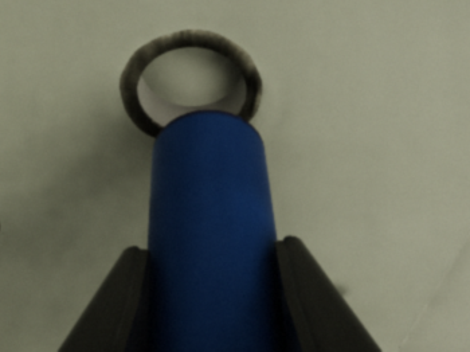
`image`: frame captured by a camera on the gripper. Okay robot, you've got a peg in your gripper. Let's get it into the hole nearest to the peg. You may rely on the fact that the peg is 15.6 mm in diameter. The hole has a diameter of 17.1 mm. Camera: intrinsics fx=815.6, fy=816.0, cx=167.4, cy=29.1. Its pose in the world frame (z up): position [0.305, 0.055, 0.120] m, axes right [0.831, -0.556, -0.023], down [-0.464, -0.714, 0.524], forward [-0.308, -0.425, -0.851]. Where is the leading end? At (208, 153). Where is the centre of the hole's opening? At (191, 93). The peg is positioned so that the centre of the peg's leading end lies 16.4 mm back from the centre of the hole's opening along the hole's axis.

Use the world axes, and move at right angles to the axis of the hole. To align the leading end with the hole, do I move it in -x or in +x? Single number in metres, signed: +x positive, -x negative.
-0.003

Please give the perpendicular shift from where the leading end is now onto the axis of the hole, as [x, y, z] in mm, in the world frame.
[-2.8, -0.2, 0.0]

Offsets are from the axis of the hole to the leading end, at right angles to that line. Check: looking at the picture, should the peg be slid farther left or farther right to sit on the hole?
Farther left

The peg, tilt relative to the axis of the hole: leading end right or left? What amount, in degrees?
1° left

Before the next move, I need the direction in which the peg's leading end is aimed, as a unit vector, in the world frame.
[-0.02, -0.01, -1.00]

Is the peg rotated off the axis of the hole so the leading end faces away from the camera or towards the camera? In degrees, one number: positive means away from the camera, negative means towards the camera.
1

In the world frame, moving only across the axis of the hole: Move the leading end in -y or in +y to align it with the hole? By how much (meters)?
0.000 m

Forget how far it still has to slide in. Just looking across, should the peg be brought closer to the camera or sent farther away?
farther away

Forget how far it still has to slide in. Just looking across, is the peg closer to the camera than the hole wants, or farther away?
closer

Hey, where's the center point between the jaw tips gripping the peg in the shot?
(223, 290)

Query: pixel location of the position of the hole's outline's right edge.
(246, 92)

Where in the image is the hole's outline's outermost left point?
(136, 93)

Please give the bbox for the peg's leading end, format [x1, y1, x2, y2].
[152, 107, 264, 195]

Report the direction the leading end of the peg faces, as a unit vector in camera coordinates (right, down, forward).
[0.01, -0.51, 0.86]

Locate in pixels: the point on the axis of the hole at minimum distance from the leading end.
(191, 162)

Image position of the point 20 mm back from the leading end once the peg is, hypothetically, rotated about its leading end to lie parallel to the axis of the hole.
(211, 263)

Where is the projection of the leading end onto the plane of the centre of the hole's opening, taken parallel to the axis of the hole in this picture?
(206, 84)
